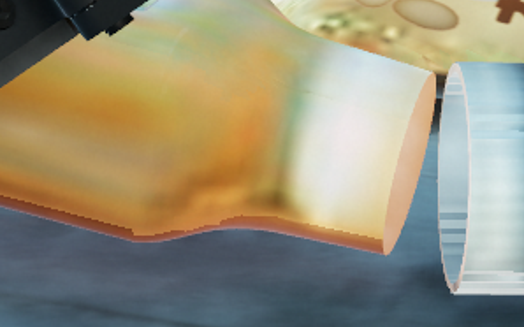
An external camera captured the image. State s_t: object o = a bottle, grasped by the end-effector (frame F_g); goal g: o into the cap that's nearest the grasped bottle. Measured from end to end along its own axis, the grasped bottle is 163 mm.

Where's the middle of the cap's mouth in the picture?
[453, 177]
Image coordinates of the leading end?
[409, 163]
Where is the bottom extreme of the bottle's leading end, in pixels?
[386, 255]
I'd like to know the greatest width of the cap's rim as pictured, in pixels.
213
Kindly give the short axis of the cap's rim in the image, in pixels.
31
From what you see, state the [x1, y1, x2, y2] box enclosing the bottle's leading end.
[382, 72, 436, 254]
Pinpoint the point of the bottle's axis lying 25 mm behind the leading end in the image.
[273, 128]
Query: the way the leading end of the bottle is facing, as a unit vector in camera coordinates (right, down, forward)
[0.96, 0.25, -0.14]
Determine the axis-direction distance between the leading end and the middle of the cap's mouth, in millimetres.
7
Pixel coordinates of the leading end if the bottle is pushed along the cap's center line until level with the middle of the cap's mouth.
[452, 164]
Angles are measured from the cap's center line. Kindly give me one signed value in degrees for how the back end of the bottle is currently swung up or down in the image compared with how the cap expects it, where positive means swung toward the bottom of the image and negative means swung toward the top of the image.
-14°
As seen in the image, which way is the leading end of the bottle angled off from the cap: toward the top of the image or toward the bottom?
bottom
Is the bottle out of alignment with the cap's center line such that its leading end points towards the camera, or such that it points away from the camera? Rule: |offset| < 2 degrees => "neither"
Towards
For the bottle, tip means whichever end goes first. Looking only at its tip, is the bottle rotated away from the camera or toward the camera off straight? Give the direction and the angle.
Toward the camera, 15°
